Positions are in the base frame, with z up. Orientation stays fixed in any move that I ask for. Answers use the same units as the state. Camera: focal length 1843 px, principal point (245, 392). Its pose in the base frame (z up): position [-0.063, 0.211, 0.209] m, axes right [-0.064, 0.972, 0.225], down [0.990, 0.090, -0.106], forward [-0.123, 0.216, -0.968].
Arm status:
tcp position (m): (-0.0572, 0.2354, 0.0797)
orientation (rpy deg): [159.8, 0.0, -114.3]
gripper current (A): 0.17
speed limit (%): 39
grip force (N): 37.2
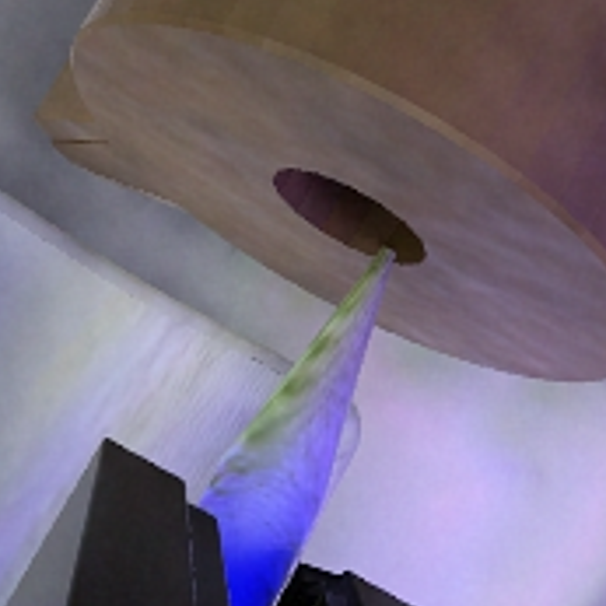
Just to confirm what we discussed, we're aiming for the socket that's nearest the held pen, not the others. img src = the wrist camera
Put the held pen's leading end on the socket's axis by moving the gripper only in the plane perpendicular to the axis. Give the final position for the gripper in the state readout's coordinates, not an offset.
(-0.0588, 0.2320, 0.0787)

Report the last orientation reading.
[159.8, 0.0, -114.3]
